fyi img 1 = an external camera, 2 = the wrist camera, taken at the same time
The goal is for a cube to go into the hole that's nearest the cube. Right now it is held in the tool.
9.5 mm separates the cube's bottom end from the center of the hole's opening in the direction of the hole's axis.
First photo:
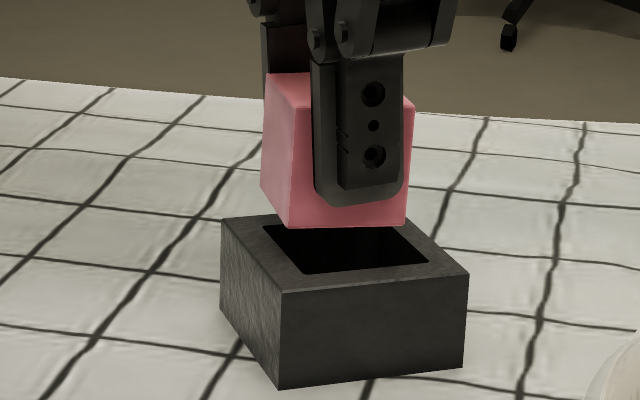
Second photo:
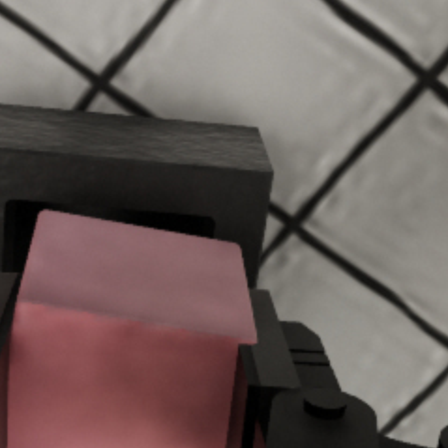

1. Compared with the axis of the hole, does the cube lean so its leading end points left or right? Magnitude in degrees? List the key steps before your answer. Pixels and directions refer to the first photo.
Leading end at (330, 206)
10 mm back along its center line: (332, 170)
If it were straight, that would be at (331, 170)
The difference has a component of 1.1 px right
At about 3.8 px/mm, that's 1.1 / 3.8 = 0.3 mm
Its tail end leans asin(0.3 / 10) = 2° that way, so its leading end points left
Answer: Left, 2°
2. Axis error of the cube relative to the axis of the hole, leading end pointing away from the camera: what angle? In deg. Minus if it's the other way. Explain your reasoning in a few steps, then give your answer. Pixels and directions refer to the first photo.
Leading end at (330, 206)
10 mm back along its center line: (332, 170)
If it were straight, that would be at (331, 170)
The difference has a component of 0.1 px farther from the camera
At about 1.22 px/mm, that's 0.1 / 1.22 = 0.1 mm
Its tail end leans asin(0.1 / 10) = 1° that way, so its leading end points closer to the camera
Answer: -1
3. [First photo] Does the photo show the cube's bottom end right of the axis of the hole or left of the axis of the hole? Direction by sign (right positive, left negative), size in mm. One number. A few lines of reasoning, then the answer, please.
Leading end at (330, 206), hole at (343, 243)
Gap along the axis ≈ 9.5 mm
Pushed straight in, it lands at (328, 240)
Its miss has a component of 15.4 px left
Scale that way ≈ 3.75 px/mm
Offset = 15.4 / 3.75 = 4.1 mm
Answer: -4.1
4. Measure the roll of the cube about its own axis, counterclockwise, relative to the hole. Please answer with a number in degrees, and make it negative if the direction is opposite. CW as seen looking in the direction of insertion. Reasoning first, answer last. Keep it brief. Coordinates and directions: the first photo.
Across its leading end, its midline runs from (271, 207) to (387, 205)
Matched to the hole, that would run from (273, 209) to (385, 203)
So it's rolled about 5° clockwise
Answer: -5
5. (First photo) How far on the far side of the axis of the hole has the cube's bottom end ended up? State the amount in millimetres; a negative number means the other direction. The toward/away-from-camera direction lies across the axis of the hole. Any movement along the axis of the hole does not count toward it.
2.2
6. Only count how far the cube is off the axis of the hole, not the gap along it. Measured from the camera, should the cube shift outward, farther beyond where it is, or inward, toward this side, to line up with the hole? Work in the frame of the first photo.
Inward
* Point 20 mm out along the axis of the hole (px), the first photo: (347, 172)
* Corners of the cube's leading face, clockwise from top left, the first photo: (258, 187), (370, 185), (405, 227), (285, 230)
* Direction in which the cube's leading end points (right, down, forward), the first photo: [-0.07, 0.94, 0.33]
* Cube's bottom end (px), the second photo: (123, 310)
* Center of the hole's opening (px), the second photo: (102, 299)
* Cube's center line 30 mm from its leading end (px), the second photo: (118, 411)
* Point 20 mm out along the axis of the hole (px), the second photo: (98, 355)
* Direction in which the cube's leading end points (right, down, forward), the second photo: [0.00, -0.42, 0.91]
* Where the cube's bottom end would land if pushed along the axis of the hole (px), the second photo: (124, 286)
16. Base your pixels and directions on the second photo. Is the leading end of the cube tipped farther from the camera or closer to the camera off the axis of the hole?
Closer
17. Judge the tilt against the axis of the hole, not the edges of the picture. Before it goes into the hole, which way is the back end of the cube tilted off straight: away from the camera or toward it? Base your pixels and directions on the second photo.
The back end is tilted 2° away from the camera.
